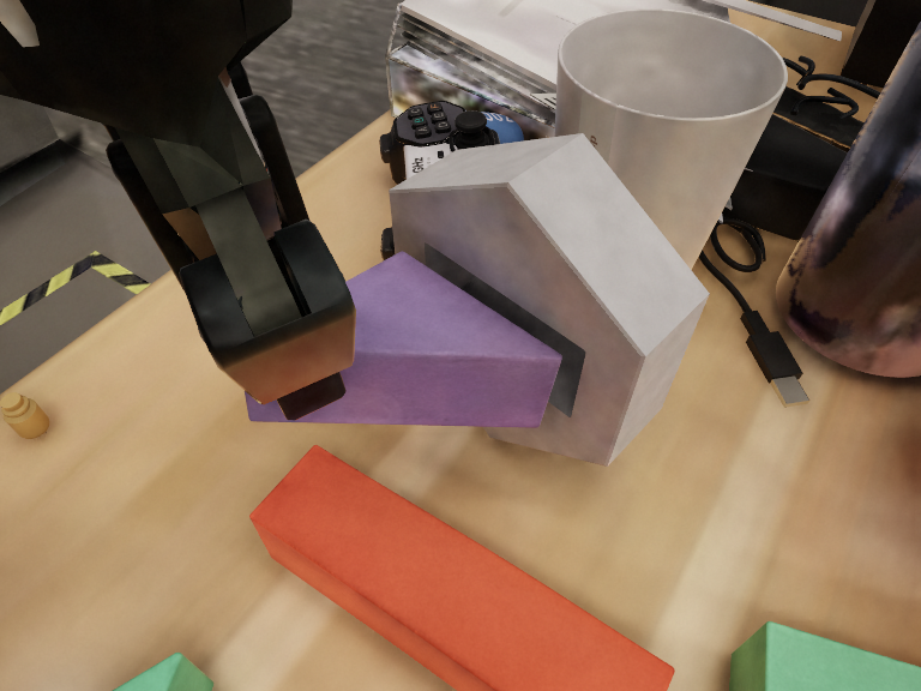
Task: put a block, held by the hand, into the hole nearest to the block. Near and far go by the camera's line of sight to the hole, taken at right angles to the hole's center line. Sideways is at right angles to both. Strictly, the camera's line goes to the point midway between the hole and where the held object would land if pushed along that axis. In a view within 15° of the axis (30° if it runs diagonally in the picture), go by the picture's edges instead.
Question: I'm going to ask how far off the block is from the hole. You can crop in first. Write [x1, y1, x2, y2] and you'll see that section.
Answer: [230, 70, 710, 550]
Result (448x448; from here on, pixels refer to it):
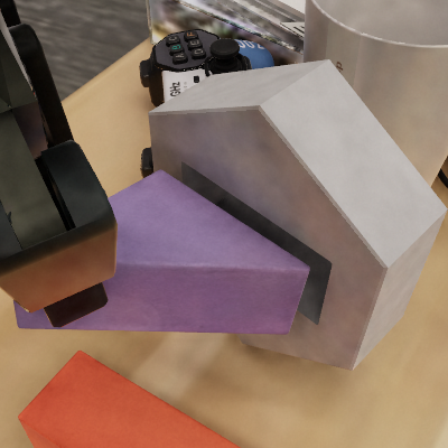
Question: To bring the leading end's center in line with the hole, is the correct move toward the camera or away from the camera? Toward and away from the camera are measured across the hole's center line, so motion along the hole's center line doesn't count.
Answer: Toward
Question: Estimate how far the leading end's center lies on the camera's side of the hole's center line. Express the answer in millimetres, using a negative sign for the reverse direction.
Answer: -5.0
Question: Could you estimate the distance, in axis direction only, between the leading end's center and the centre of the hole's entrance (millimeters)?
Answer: 7.7 mm
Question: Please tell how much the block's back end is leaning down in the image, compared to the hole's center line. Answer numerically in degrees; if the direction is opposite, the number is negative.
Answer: -1.1
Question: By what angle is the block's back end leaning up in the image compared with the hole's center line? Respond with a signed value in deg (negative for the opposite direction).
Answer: 1.1
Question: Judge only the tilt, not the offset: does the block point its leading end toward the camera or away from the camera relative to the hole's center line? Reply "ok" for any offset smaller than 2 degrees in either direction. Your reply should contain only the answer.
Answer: Away
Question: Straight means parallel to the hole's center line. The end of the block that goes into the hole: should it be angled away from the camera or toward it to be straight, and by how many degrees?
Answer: Toward the camera, 8.7°
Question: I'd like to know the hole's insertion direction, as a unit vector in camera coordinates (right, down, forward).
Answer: [0.70, -0.55, 0.46]
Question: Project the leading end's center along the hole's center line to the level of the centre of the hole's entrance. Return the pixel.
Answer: (238, 239)
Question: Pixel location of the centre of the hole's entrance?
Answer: (249, 242)
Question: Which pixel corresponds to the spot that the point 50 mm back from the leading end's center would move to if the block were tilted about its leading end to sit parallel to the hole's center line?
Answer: (130, 324)
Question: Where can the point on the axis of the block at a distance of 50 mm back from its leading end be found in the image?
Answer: (134, 317)
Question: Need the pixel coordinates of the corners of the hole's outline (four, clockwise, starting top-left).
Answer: (181, 160), (332, 262), (317, 325), (184, 227)
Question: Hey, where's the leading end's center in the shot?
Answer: (225, 249)
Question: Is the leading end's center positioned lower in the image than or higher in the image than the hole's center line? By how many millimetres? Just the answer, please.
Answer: Higher, 3.8 mm
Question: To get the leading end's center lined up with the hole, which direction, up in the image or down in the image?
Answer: Down
